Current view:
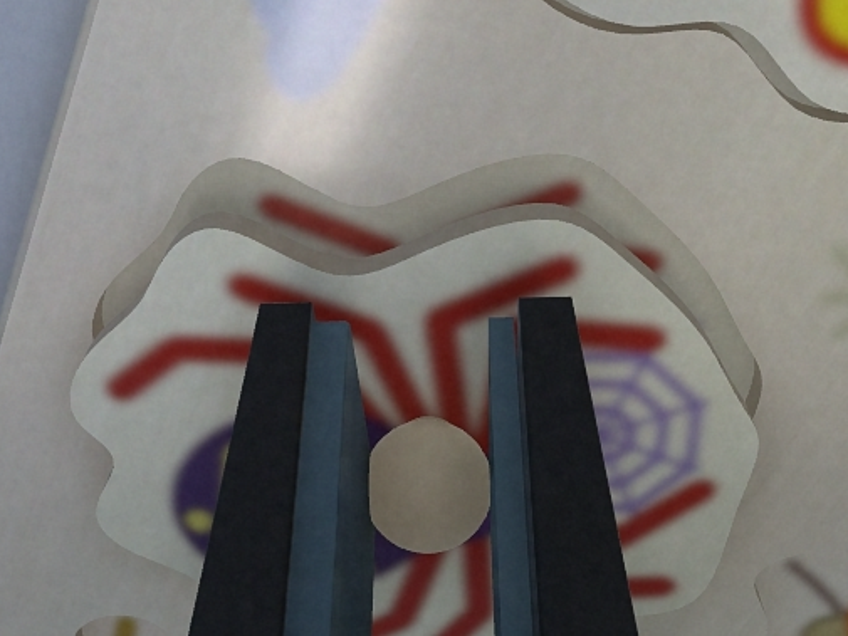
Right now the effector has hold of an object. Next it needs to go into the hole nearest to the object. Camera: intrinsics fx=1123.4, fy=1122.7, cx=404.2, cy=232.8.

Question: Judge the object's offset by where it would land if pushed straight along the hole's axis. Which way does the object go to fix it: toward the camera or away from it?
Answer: Toward the camera, 3.4 mm.
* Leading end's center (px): (410, 453)
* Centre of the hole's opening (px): (420, 405)
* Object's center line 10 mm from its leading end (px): (406, 519)
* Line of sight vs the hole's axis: 36°
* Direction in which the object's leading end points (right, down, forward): [0.04, -0.46, 0.89]
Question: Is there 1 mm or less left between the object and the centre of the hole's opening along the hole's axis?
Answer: No
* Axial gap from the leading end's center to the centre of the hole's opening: 3.7 mm
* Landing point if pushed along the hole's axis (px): (411, 431)
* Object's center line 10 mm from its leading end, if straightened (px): (405, 519)
